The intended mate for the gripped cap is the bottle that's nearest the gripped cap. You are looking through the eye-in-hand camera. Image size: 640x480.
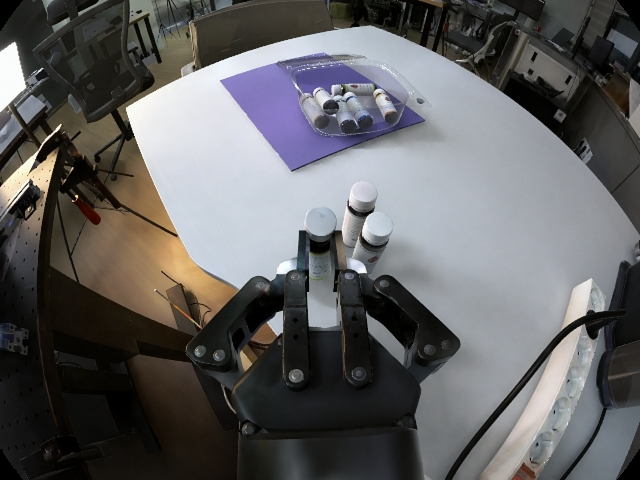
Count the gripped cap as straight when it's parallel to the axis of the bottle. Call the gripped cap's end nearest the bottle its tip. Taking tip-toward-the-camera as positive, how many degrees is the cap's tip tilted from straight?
-14 degrees

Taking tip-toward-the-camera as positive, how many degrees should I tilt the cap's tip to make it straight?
14 degrees

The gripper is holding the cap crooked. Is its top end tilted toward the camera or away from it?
toward
